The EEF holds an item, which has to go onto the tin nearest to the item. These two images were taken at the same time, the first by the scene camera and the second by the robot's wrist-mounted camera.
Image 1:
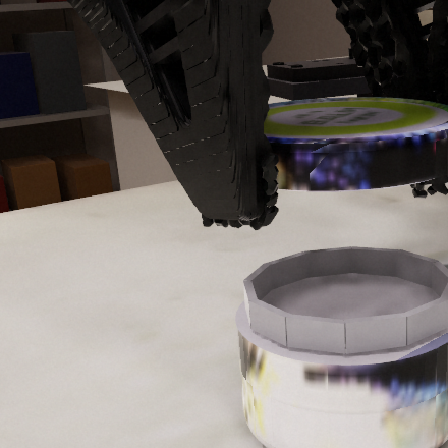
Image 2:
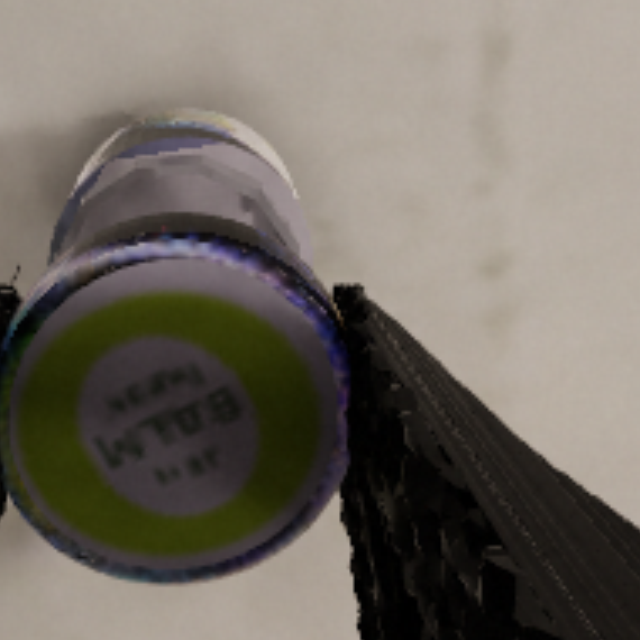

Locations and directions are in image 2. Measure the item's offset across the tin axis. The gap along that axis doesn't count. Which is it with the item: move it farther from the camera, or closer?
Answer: Move it closer to the camera, 2.5 mm.
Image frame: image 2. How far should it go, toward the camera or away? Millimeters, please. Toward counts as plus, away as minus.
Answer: +2.5 mm
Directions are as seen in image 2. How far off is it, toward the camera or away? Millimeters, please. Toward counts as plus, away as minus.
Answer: -2.5 mm
